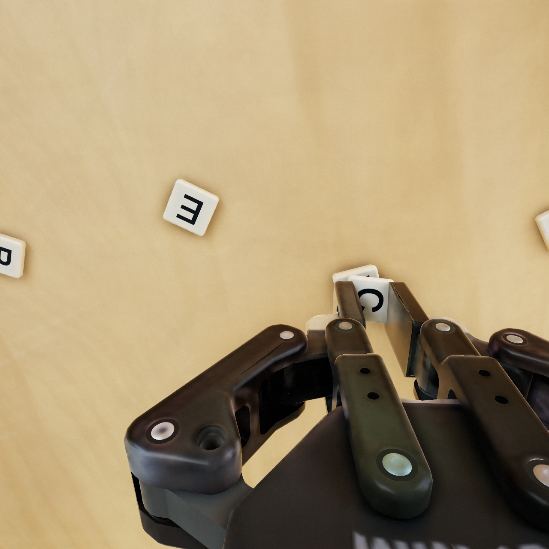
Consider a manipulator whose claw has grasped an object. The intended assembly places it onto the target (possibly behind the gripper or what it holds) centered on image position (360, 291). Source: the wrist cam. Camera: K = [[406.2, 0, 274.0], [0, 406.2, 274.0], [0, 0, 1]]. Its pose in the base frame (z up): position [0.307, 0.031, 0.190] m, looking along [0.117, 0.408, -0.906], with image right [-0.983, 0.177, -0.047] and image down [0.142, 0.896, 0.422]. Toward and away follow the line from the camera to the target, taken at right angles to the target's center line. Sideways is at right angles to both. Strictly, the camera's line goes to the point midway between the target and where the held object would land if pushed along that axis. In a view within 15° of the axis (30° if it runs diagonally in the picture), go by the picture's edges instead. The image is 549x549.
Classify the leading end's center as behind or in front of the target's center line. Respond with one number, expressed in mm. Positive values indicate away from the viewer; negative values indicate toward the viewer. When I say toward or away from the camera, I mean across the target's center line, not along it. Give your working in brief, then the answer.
Leading end at [367, 298], target at [360, 291]
Gap along the axis ≈ 7.6 mm
Pushed straight on, it lands at [364, 289]
Its miss has a component of 0.7 px toward the viewer
Scale that way ≈ 2.02 px/mm
Offset = 0.7 / 2.02 = 0.3 mm
=> -0.3

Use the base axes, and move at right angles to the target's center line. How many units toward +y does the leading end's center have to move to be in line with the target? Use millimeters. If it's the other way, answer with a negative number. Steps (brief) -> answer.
Move to the right ≈ -2.2 mm, along [-0.98, -0.18, 0.00]
Move away from the viewer ≈ 0.3 mm, along [-0.18, 0.98, 0.00]
y: -2.2 × -0.18 + 0.3 × 0.98 = 0.7 mm
=> 0.7

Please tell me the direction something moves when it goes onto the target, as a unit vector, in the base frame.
[0.00, 0.00, -1.00]

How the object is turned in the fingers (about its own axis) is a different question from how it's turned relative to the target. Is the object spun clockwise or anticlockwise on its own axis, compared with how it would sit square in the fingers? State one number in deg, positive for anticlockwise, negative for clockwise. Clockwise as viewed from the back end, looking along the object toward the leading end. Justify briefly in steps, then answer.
Across its leading end, its midline runs from [345, 295] to [389, 300]
Square in the fingers, that would run from [344, 297] to [390, 298]
So it's rolled about 6° clockwise
=> -6

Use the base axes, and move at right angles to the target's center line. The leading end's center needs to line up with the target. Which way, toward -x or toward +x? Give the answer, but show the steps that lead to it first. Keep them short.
Move to the right ≈ -2.2 mm, along [-0.98, -0.18, 0.00]
Move away from the viewer ≈ 0.3 mm, along [-0.18, 0.98, 0.00]
x: -2.2 × -0.98 + 0.3 × -0.18 = 2.1 mm
=> +x

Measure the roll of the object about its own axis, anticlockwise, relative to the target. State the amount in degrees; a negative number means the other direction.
-22

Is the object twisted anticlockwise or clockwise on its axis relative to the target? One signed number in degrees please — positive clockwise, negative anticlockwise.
22

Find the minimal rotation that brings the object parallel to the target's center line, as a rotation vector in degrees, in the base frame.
[-10, 2, 0]

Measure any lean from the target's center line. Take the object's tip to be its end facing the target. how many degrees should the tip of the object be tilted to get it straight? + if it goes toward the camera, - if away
+9°

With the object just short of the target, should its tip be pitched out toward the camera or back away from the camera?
Out toward the camera

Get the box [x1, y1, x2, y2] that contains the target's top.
[333, 267, 385, 314]

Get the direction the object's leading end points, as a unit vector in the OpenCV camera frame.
[0.05, -0.26, 0.96]

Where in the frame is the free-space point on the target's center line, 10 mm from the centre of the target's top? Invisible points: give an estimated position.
[363, 302]

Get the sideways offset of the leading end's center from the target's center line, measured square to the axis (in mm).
2.2 mm
